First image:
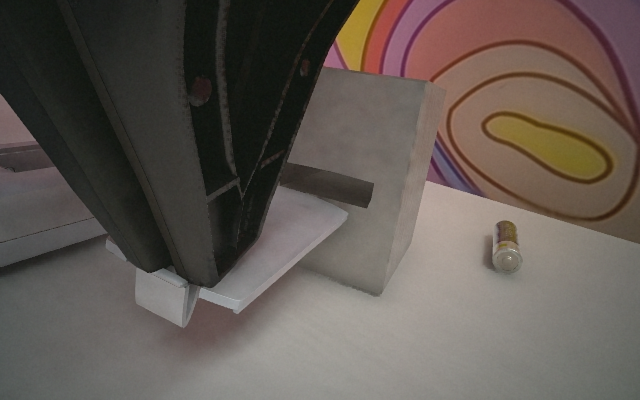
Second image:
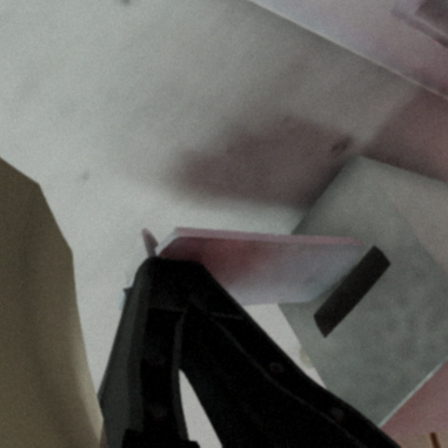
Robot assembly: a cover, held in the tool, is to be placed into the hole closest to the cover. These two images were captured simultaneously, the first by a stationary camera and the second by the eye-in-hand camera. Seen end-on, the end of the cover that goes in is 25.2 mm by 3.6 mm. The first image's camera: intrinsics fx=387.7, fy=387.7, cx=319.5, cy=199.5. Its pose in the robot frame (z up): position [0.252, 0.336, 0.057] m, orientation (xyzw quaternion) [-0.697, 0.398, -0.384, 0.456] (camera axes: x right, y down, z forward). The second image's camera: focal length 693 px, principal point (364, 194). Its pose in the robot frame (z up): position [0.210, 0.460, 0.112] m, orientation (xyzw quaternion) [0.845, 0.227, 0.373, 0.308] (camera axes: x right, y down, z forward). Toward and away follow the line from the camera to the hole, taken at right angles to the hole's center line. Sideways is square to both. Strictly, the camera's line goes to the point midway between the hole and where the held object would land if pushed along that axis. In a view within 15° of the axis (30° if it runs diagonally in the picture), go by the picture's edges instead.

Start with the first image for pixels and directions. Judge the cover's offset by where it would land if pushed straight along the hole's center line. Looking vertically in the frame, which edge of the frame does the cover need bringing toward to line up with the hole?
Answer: The top edge
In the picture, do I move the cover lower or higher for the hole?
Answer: Move it higher in the picture.
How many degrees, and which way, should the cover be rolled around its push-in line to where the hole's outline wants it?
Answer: 6° counterclockwise.
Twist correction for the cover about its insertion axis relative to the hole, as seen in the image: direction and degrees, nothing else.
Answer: counterclockwise 6°
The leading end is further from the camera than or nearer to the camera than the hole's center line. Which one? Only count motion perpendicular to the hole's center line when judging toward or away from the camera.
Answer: further
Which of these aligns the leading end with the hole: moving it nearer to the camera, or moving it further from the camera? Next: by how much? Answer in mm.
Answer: 5.0 mm nearer
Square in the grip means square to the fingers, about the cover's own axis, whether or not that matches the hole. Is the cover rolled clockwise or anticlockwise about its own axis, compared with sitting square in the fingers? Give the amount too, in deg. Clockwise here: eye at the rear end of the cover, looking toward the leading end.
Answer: 5° clockwise
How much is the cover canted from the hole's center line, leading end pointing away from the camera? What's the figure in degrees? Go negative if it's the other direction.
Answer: 4
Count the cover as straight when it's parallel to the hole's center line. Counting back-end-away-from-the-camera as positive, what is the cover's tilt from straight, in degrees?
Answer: -4 degrees
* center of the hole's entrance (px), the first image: (323, 183)
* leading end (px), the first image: (311, 199)
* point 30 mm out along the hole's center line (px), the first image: (272, 206)
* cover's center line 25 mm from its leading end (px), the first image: (274, 219)
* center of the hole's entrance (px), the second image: (350, 292)
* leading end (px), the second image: (342, 271)
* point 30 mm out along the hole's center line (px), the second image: (269, 286)
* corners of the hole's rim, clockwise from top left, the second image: (375, 243), (391, 265), (325, 339), (311, 317)
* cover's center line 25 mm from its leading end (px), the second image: (274, 271)
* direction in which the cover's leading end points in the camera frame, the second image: [0.63, 0.09, 0.77]
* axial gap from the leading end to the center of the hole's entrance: 1.6 mm
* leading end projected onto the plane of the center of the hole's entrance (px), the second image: (345, 271)
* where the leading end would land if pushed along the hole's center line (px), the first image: (313, 198)
